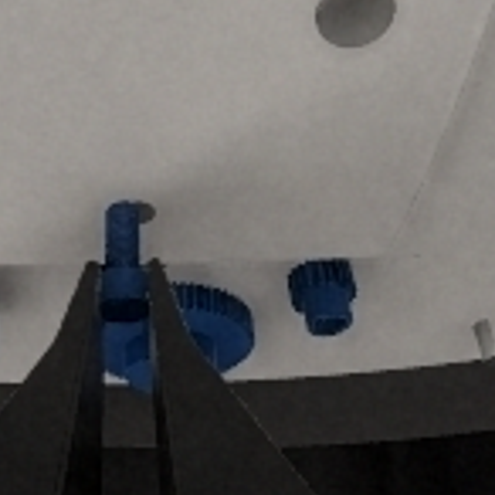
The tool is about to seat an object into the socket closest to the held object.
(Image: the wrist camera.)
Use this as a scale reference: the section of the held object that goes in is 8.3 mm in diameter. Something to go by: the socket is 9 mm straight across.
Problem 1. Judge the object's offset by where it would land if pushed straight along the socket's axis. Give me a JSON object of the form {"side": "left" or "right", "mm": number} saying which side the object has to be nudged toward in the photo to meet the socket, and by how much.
{"side": "right", "mm": 4}
